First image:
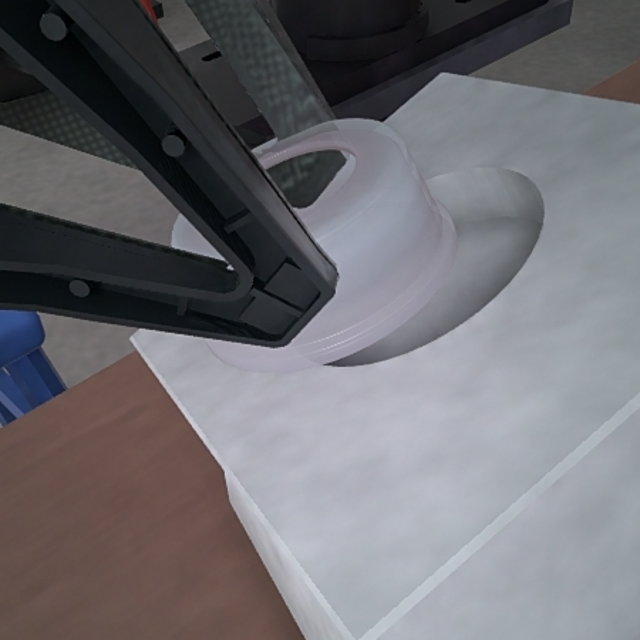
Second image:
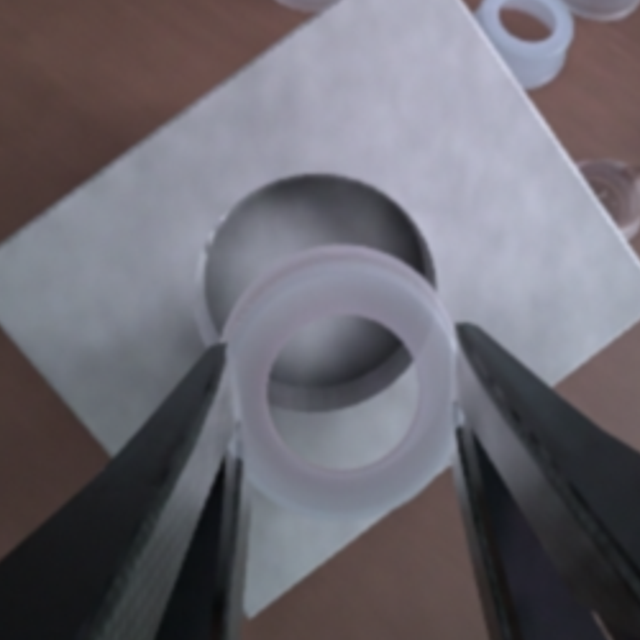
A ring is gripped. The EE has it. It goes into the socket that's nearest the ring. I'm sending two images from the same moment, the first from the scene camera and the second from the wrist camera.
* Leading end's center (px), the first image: (326, 280)
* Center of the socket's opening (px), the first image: (406, 261)
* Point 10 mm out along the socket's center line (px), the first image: (377, 214)
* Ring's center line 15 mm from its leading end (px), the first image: (290, 204)
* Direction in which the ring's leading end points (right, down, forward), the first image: [0.39, 0.70, 0.60]
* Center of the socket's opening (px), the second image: (317, 294)
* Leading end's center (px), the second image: (340, 364)
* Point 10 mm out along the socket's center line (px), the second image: (318, 310)
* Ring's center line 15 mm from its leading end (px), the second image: (343, 387)
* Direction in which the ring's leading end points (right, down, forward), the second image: [-0.06, 0.08, 0.99]
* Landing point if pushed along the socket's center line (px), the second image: (338, 354)
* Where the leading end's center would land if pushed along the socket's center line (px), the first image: (341, 302)

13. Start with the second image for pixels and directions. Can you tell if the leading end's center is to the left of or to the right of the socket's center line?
Right

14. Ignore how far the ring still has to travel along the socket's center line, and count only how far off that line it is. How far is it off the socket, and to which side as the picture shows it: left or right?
2.7 mm to the right

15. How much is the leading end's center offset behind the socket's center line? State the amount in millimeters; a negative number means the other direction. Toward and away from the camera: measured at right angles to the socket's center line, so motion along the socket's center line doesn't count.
12.3

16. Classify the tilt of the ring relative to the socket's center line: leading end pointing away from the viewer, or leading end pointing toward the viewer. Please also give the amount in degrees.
Away, 8.5°

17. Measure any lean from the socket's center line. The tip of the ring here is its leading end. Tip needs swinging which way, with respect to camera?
Toward the camera.

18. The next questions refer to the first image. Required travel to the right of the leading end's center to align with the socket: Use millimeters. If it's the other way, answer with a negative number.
12.6

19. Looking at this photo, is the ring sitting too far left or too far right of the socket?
It's sitting too far left.
